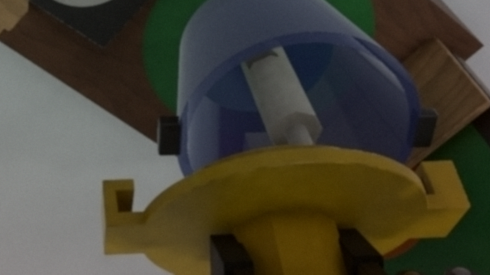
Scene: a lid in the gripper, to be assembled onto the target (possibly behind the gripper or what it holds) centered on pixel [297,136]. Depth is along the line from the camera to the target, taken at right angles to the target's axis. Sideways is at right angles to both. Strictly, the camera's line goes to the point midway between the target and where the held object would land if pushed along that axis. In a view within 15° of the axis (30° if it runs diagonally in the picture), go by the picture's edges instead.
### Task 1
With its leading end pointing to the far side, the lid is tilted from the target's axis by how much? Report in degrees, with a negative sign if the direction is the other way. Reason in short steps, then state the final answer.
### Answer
Leading end at (270, 185)
20 mm back along its center line: (288, 263)
If it were straight, that would be at (292, 246)
The difference has a component of 20.0 px to the far side
At about 3.05 px/mm, that's 20.0 / 3.05 = 6.6 mm
Its rear end leans asin(6.6 / 20) = 19° that way, so its leading end points to the near side
Final answer: -19

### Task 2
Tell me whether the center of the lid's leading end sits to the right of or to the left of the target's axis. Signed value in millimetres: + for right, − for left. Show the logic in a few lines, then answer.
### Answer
Leading end at (270, 185), target at (297, 136)
Gap along the axis ≈ 19.5 mm
Pushed straight on, it lands at (252, 136)
Its miss has a component of 41.8 px left
Scale that way ≈ 3.67 px/mm
Offset = 41.8 / 3.67 = 11.4 mm
Final answer: -11.4

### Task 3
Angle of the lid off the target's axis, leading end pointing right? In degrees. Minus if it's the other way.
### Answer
7
